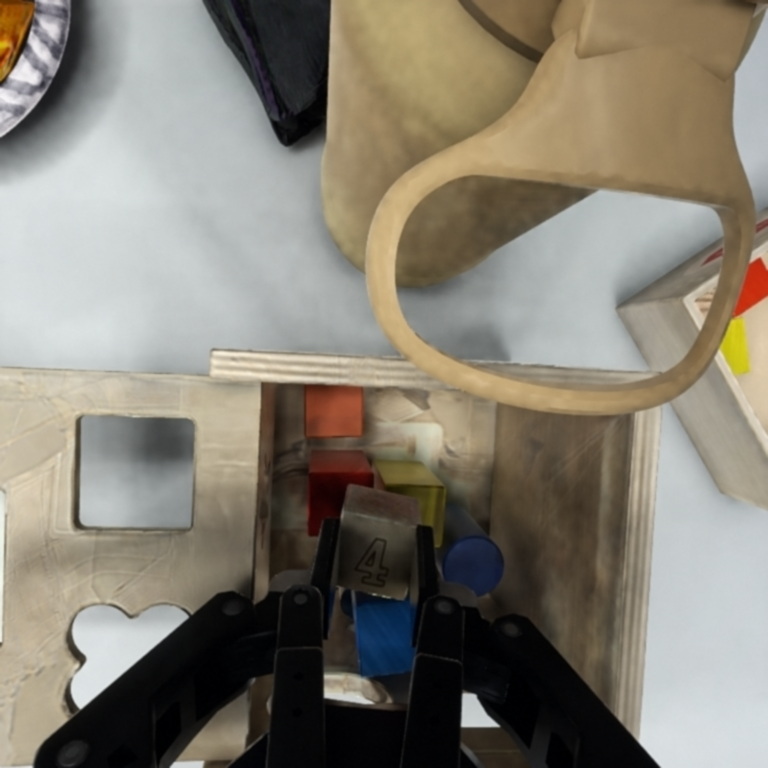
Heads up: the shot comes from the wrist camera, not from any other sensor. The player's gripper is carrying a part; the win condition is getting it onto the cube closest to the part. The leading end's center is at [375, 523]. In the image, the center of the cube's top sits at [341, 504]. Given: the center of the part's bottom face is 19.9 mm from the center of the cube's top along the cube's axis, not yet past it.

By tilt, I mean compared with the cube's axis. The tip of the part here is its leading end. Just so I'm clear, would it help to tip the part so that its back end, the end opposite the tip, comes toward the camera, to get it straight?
Yes
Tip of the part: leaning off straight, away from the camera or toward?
Toward
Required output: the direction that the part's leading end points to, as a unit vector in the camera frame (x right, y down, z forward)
[0.00, -0.18, 0.98]
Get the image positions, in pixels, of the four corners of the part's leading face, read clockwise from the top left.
[348, 482], [419, 498], [402, 563], [333, 548]
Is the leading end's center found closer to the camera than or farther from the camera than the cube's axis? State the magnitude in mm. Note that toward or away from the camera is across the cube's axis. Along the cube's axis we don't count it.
5.5 mm farther
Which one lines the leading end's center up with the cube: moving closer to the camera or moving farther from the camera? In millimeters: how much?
5.5 mm closer
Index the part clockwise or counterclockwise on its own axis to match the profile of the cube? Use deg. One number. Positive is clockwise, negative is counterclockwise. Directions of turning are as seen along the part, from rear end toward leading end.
-11.0
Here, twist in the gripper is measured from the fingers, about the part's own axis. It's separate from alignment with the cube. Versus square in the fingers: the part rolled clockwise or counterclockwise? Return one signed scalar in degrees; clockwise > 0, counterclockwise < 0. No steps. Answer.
8.3
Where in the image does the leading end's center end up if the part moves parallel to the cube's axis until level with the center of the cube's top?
[371, 509]
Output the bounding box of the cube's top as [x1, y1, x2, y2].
[307, 472, 374, 537]
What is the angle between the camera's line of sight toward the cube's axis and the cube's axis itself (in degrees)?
15.9
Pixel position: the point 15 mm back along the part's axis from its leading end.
[375, 540]
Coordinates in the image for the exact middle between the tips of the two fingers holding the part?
[376, 540]
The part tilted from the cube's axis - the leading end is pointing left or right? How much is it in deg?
8.1 deg right
